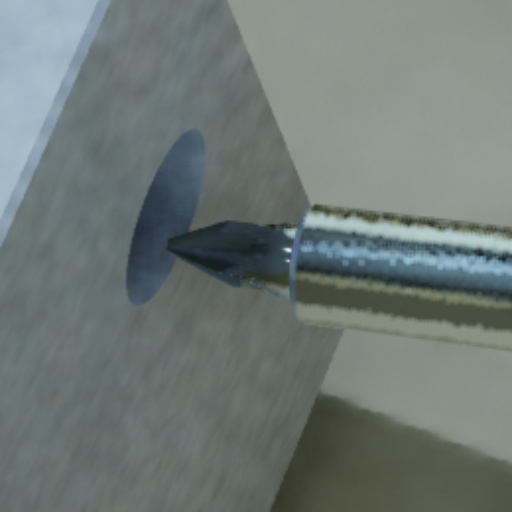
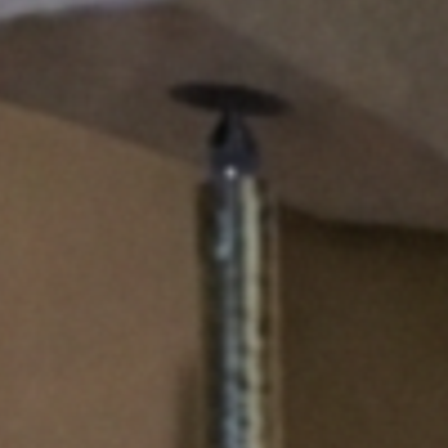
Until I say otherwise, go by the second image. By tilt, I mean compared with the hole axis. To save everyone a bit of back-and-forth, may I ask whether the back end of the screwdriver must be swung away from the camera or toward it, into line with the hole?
Away

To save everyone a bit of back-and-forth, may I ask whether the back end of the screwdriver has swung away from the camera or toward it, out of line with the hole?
Toward

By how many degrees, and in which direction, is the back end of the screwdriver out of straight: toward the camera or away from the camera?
10°, toward the camera

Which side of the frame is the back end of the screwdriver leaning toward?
Right

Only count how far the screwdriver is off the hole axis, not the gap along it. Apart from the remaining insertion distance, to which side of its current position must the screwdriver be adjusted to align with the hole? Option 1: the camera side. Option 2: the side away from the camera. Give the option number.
1

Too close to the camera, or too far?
Too far.
